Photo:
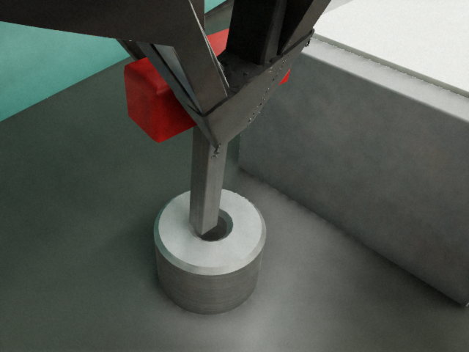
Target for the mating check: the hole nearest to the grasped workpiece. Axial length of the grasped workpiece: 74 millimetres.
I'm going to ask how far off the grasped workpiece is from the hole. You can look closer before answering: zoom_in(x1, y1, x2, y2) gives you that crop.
zoom_in(140, 120, 290, 270)
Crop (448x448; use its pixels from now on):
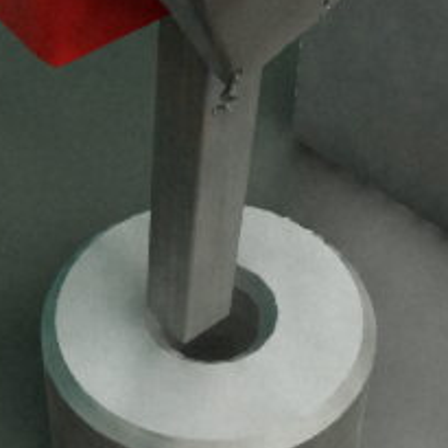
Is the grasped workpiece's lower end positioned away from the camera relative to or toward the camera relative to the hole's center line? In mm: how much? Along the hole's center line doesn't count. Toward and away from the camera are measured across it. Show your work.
Bottom at [187, 309], hole at [210, 310]
Gap along the axis ≈ 4.4 mm
Pushed straight in, it lands at [187, 332]
Its miss has a component of 22.6 px toward the camera
Scale that way ≈ 6.01 px/mm
Offset = 22.6 / 6.01 = 3.8 mm
So: 3.8 mm toward
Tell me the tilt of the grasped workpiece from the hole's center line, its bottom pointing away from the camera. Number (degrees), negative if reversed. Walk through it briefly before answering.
If it were straight, the grasped workpiece would be seen about 40° from end-on
It's seen about 35° from end-on
Its tail end leans 40 - 35 = 5° toward the camera, so its bottom points away from the camera
So: 5
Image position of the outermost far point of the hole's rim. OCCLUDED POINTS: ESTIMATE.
[211, 263]
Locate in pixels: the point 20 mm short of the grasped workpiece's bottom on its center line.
[197, 208]
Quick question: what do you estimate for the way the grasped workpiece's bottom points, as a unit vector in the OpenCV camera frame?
[-0.11, 0.66, 0.74]
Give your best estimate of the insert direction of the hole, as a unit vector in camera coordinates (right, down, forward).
[-0.06, 0.73, 0.68]
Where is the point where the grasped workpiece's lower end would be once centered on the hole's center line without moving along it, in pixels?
[211, 287]
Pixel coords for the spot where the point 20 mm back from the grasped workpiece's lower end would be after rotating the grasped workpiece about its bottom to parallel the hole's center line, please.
[189, 195]
